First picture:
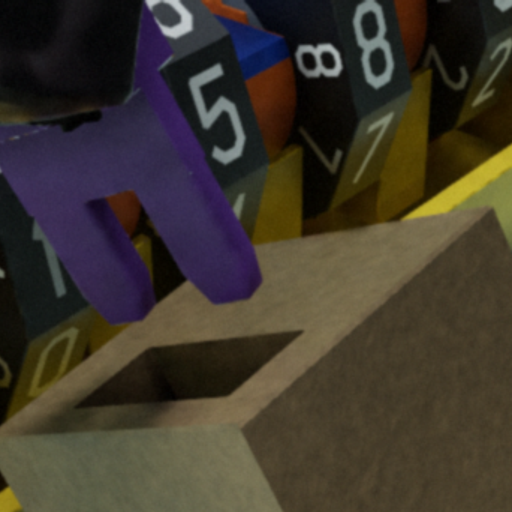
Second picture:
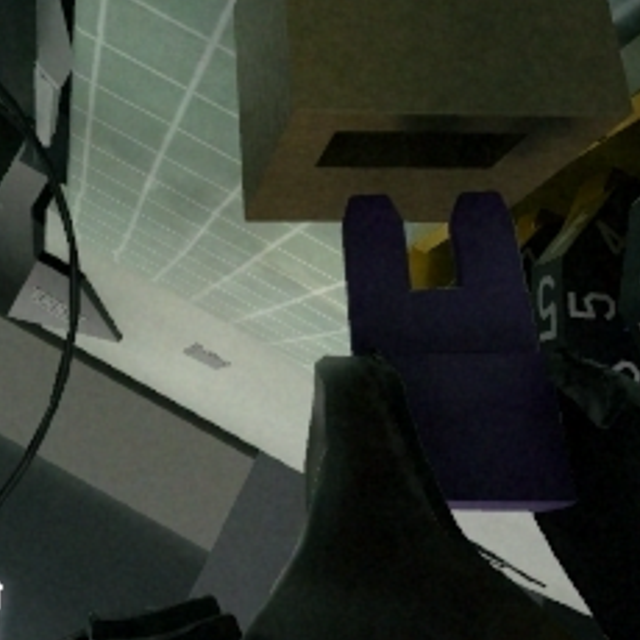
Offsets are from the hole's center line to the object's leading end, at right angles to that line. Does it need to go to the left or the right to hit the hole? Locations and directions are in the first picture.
left

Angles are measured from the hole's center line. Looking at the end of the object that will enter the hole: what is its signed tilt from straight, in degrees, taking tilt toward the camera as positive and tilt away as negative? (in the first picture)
-5.0°

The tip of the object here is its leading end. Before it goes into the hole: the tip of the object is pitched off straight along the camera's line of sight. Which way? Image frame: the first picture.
Away from the lens

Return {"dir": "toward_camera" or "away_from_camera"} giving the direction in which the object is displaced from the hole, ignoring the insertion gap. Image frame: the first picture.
{"dir": "away_from_camera"}

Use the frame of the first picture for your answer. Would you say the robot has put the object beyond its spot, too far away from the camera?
Yes

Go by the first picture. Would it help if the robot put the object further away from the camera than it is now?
No

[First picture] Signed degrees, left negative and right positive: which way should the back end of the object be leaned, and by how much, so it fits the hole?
+3.3°

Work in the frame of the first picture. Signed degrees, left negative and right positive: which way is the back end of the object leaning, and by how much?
-3.3°

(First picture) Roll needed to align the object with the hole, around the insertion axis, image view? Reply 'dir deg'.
cw 8.9

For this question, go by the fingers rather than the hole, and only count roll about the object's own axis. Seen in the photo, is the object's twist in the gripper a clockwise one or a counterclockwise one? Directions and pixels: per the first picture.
It's a counterclockwise twist.

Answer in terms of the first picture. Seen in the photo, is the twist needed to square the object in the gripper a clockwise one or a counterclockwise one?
It's a clockwise twist.
